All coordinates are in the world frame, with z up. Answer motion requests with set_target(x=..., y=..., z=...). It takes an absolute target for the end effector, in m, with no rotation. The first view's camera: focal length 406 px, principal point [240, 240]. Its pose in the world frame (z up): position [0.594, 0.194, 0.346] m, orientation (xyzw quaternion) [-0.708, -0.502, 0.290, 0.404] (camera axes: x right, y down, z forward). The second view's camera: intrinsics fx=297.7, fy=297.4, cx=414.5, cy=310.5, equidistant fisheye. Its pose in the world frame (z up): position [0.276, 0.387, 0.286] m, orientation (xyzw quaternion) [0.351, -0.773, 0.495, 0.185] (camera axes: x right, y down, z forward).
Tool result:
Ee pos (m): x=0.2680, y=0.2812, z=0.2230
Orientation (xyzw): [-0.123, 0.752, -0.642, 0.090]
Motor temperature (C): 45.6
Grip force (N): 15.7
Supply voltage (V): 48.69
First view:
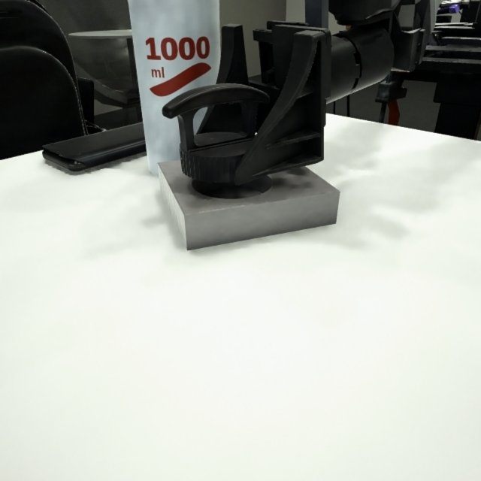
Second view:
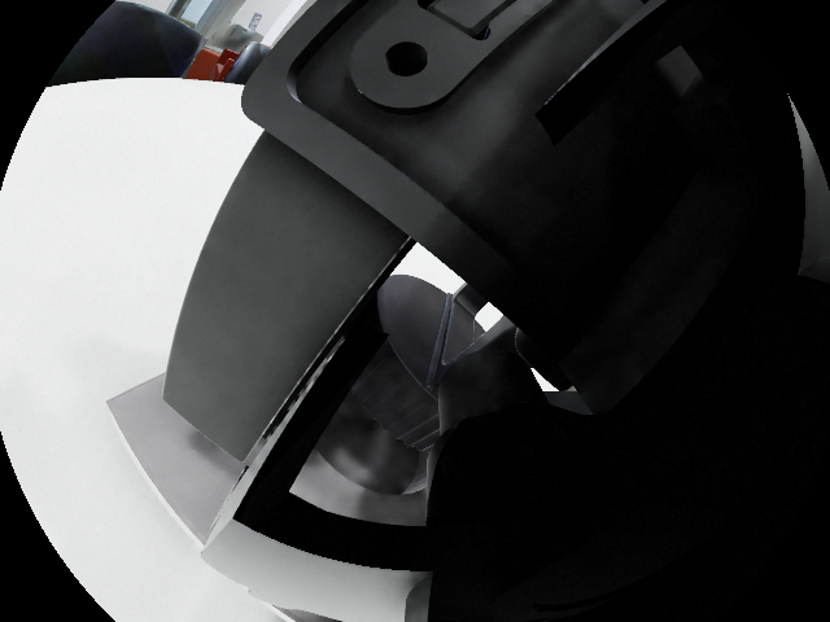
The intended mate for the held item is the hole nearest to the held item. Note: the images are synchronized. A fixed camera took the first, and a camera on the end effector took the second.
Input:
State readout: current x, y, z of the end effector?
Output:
x=0.2680, y=0.2812, z=0.2230
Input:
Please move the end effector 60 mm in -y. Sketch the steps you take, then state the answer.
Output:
Now at x=0.2680, y=0.2812, z=0.2230
Move by x=0.0000, y=-0.0600, z=0.0000
x: 0.2680 + 0.0000 = 0.2680
y: 0.2812 - 0.0600 = 0.2212
z: 0.2230 + 0.0000 = 0.2230
Answer: set_target(x=0.2680, y=0.2212, z=0.2230)
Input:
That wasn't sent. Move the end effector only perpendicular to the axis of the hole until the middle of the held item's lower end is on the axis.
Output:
set_target(x=0.2690, y=0.2919, z=0.2230)
